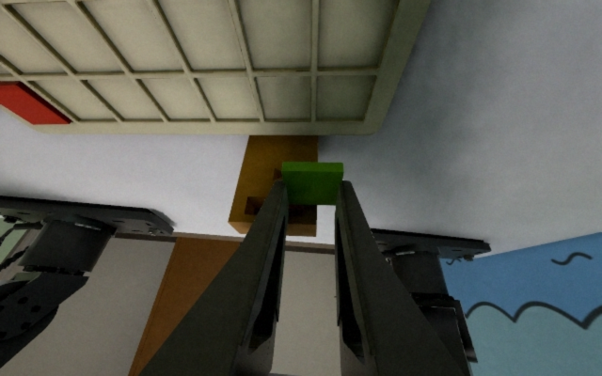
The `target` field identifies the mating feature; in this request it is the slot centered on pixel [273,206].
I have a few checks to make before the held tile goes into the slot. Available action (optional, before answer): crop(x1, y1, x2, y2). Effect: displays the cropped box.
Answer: crop(180, 60, 410, 290)
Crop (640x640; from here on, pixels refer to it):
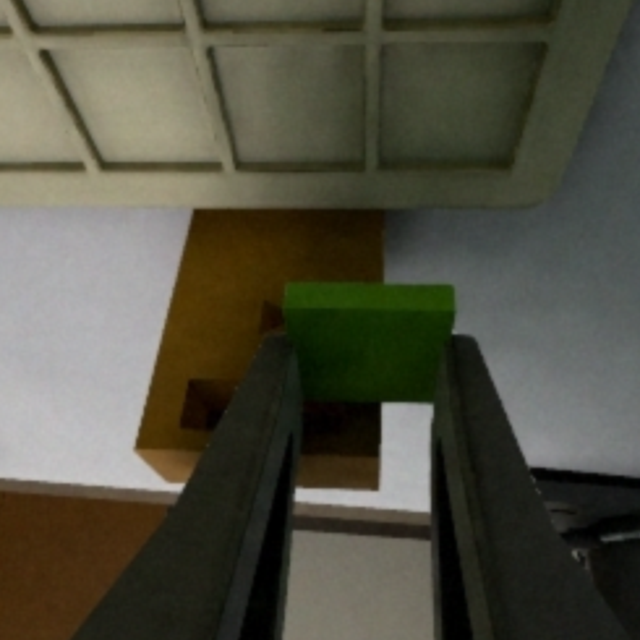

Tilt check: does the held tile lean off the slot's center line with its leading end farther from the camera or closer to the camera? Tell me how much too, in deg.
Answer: 7 degrees closer

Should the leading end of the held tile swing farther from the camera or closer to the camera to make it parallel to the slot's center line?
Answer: farther

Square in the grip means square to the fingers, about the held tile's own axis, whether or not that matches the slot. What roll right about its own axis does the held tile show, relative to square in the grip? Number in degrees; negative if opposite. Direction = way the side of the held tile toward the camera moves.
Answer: 1
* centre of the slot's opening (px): (261, 405)
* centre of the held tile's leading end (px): (367, 390)
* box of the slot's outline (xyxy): [178, 378, 343, 434]
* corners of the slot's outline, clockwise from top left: (188, 378), (343, 382), (340, 434), (178, 429)
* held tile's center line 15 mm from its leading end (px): (368, 338)
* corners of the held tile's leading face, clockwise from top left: (299, 376), (435, 380), (437, 404), (297, 401)
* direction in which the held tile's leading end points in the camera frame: [0.03, 0.60, 0.80]
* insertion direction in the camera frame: [0.05, 0.50, 0.87]
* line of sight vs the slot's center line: 27 degrees
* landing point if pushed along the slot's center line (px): (367, 399)
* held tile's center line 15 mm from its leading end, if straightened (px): (366, 348)
